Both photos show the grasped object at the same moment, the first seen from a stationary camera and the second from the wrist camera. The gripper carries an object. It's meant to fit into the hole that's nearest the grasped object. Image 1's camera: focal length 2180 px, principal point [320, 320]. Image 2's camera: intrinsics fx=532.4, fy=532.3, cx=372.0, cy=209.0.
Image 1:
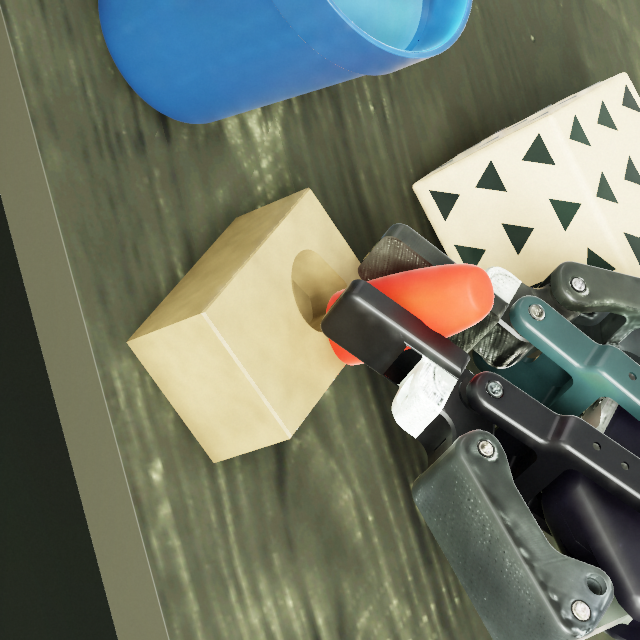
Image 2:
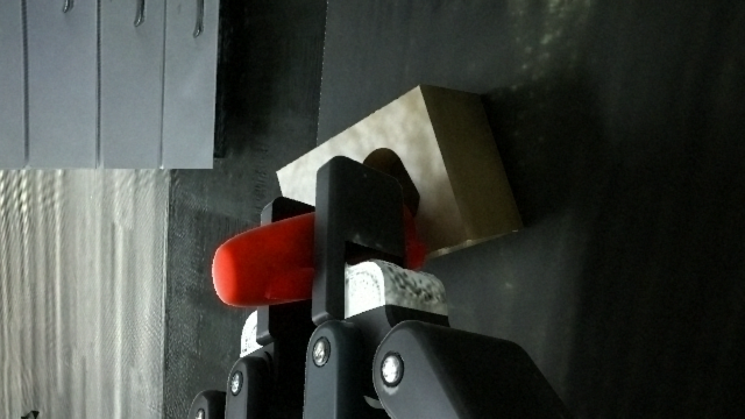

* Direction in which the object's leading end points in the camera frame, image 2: [0.72, -0.11, 0.69]
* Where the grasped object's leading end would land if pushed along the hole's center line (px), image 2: [400, 239]
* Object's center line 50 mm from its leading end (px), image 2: [230, 276]
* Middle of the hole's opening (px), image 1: [319, 291]

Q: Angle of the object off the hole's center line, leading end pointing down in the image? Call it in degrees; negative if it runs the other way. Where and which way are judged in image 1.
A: -2

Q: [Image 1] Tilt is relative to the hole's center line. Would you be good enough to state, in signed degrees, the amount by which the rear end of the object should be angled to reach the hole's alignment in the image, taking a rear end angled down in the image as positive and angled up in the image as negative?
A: -2°
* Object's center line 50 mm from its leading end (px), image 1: [483, 290]
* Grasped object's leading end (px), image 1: [351, 328]

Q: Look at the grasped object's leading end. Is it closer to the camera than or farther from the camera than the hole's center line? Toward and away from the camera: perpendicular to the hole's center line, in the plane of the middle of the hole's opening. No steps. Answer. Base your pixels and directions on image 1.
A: Farther

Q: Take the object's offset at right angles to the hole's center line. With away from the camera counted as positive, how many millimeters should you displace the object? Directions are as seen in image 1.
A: -5.9 mm
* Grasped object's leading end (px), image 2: [398, 240]
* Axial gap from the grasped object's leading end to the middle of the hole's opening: 1.1 mm
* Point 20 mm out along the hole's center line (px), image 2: [332, 195]
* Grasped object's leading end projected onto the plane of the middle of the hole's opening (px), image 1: [348, 329]

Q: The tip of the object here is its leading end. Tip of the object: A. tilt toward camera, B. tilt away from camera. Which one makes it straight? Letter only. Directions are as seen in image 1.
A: A

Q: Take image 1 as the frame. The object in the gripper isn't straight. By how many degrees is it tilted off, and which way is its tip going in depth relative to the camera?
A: 5°, tip away from the camera
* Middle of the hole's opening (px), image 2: [384, 192]
